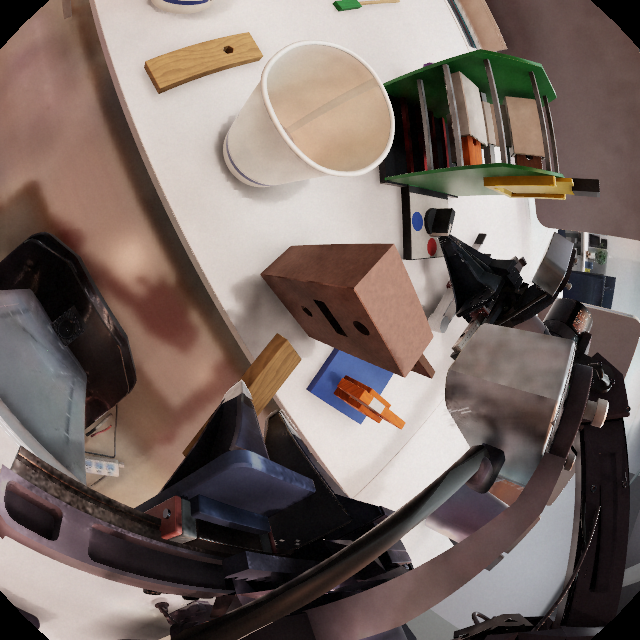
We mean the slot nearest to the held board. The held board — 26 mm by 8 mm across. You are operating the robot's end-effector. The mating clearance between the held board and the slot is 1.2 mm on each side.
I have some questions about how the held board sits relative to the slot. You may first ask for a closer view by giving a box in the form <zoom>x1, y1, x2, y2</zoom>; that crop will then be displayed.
<zoom>230, 240, 410, 420</zoom>
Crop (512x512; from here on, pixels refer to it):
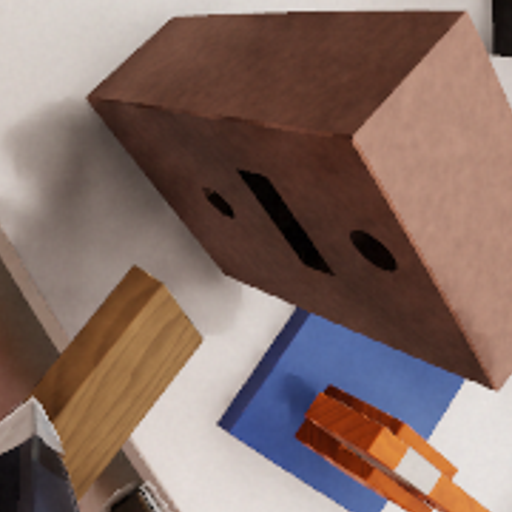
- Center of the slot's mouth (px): (286, 223)
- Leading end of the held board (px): (171, 303)
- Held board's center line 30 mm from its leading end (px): (73, 428)
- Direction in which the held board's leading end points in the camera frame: [0.59, -0.75, 0.29]
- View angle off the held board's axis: 81 degrees
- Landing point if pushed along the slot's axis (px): (262, 205)
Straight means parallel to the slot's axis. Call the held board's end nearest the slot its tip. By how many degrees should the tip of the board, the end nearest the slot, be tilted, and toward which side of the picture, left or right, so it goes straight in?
4° to the right
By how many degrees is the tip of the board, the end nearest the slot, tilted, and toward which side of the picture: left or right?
4° to the left
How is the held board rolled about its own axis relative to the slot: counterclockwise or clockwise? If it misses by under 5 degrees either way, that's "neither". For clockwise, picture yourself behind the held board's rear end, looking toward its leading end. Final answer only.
Clockwise
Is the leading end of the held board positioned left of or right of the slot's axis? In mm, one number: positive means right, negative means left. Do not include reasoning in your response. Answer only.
-6
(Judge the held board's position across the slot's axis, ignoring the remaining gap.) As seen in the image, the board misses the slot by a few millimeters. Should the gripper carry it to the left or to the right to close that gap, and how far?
To the right, 6 mm
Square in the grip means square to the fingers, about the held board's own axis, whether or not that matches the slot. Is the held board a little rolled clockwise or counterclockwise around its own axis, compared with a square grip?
Clockwise
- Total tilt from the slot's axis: 4 degrees
